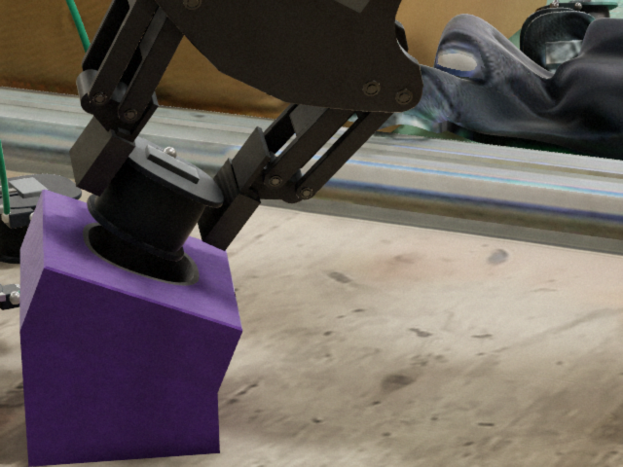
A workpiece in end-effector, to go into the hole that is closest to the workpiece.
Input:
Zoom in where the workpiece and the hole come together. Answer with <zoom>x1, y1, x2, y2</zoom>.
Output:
<zoom>0, 10, 350, 360</zoom>
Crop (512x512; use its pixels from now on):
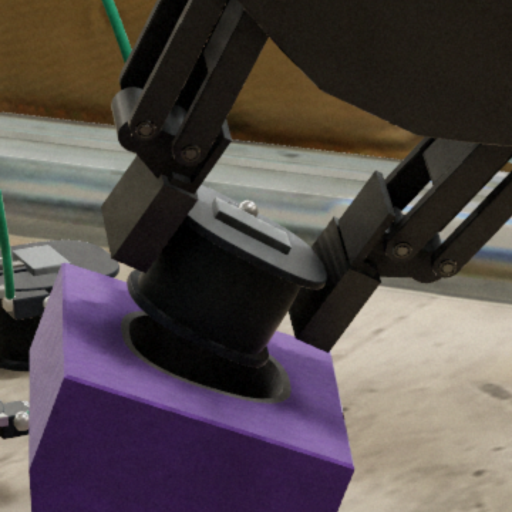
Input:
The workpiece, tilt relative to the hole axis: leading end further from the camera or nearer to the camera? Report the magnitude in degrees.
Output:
Nearer, 4°
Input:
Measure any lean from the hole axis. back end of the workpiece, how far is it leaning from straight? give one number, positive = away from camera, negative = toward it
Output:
+4°
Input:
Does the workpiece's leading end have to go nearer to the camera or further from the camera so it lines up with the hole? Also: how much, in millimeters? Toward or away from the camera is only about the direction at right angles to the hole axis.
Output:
Nearer, 1.4 mm
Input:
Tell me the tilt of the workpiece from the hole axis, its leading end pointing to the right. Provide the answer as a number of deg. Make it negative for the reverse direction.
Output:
-9
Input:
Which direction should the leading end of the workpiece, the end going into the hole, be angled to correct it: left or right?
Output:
right
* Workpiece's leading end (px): (195, 321)
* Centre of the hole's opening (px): (206, 356)
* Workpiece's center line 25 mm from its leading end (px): (257, 214)
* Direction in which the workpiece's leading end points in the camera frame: [-0.50, 0.84, 0.22]
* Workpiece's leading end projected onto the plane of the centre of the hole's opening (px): (186, 346)
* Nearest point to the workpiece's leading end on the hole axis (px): (215, 331)
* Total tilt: 10°
